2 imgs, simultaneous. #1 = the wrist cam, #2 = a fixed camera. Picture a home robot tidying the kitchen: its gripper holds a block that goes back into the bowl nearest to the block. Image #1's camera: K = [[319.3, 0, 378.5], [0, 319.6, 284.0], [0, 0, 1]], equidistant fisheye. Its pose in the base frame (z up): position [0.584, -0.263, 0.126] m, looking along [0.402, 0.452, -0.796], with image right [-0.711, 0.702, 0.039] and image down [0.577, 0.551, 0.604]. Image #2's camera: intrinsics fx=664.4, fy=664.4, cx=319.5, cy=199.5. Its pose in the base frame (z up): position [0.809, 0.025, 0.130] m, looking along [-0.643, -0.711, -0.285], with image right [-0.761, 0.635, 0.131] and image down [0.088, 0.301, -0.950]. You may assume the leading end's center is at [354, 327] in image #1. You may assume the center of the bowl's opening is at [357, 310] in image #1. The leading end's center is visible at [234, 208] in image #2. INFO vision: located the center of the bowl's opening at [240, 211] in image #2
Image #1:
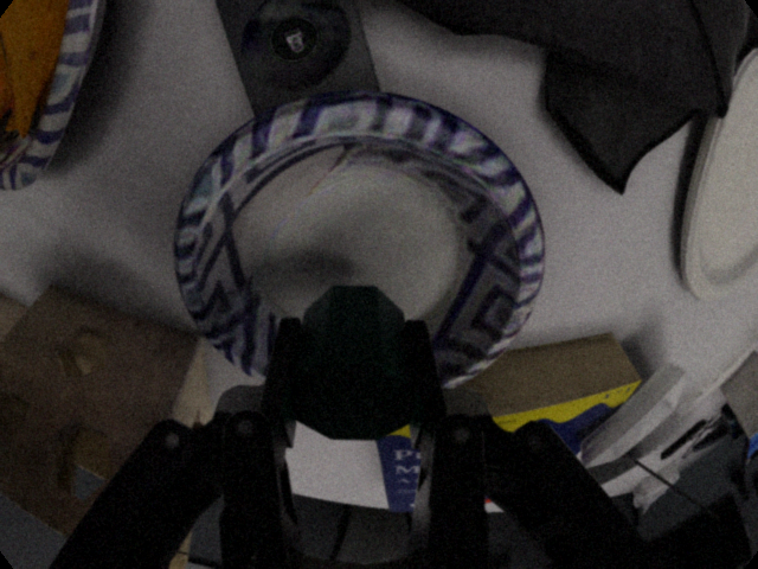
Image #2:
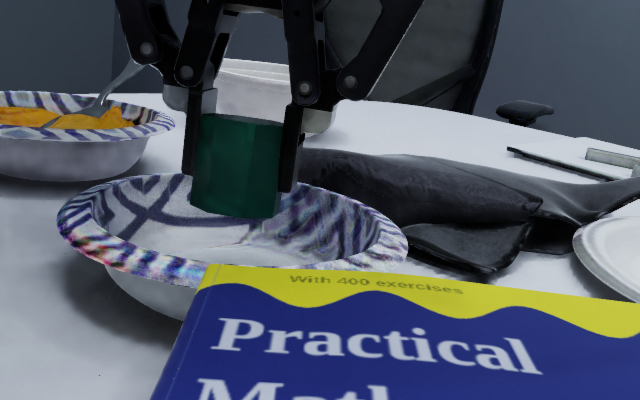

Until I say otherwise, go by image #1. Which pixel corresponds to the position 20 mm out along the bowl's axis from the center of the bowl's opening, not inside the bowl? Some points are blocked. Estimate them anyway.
[356, 350]

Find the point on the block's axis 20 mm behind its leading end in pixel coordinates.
[353, 362]

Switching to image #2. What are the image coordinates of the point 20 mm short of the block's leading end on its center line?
[240, 164]

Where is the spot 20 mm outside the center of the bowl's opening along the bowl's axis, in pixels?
[244, 169]

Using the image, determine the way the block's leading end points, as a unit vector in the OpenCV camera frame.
[-0.15, 0.98, 0.16]

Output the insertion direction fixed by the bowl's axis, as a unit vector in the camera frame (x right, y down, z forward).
[-0.13, 0.95, 0.28]

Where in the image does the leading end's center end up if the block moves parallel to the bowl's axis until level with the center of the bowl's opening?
[234, 215]

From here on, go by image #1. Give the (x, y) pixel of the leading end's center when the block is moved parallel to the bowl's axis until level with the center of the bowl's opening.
[354, 321]

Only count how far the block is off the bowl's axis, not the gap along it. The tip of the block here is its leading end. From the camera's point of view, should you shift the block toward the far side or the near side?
The near side

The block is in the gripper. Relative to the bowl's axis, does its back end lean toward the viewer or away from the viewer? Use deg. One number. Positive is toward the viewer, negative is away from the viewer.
7.5

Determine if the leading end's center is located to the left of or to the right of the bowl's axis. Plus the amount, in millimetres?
1.0 mm left

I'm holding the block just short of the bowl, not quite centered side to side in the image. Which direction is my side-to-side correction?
Rightward.

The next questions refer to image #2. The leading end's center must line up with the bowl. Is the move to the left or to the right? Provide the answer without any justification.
Right

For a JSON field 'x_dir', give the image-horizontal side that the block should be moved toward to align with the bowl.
right
